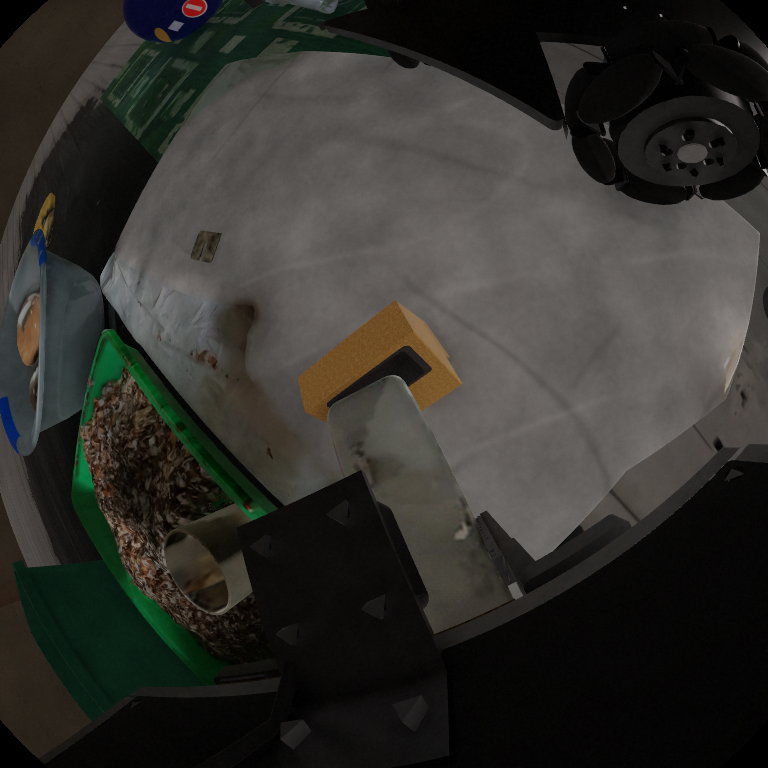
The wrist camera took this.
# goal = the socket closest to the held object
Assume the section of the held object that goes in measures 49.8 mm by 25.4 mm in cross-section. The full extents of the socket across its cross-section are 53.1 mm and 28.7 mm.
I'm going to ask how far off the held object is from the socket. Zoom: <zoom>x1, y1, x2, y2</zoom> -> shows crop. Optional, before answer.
<zoom>170, 290, 610, 730</zoom>
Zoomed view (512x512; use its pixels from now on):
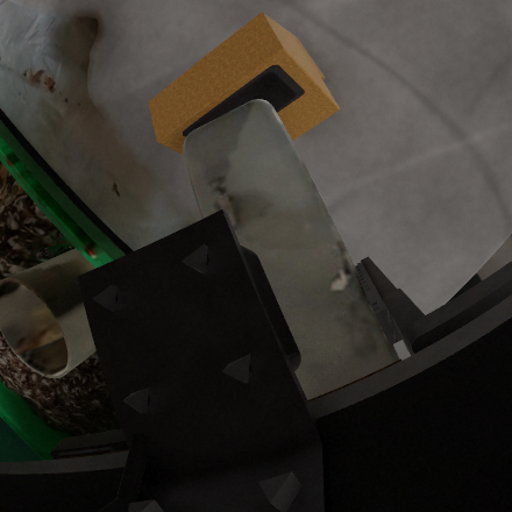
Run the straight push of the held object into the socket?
No. Roll the held object 14° anticlockwise, as seen from its rear end. Move the held object 9 mm to the right and 2 mm toward the viewer. Then guide it straight in.
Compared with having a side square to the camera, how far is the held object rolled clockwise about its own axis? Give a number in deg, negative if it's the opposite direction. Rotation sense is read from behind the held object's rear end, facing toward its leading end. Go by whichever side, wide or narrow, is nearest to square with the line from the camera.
-9
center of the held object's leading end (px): [229, 126]
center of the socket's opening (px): [243, 112]
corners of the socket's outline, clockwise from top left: [188, 130], [270, 69], [298, 95], [221, 148]
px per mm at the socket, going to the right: 1.9
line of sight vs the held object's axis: 53°
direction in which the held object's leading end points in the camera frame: [-0.33, -0.72, 0.62]
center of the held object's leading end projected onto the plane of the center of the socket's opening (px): [227, 121]
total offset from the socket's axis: 10 mm
